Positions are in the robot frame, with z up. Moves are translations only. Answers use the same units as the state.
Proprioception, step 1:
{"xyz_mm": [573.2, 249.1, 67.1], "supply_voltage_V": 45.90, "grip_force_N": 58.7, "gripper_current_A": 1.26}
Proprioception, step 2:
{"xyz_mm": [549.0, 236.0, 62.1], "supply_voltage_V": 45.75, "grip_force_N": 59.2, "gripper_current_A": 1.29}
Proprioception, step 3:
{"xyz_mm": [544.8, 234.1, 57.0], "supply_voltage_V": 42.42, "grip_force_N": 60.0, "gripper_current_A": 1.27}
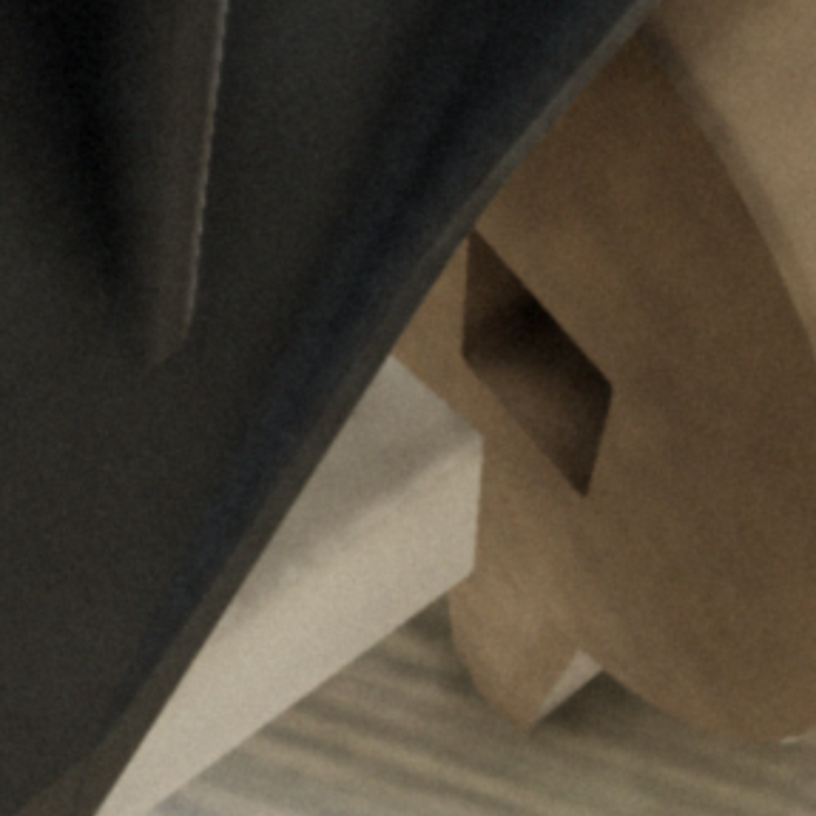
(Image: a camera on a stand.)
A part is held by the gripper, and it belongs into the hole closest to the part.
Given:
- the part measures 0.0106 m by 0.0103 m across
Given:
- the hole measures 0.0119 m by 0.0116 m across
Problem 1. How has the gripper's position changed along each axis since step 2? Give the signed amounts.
[-4.2, -1.9, -5.1]
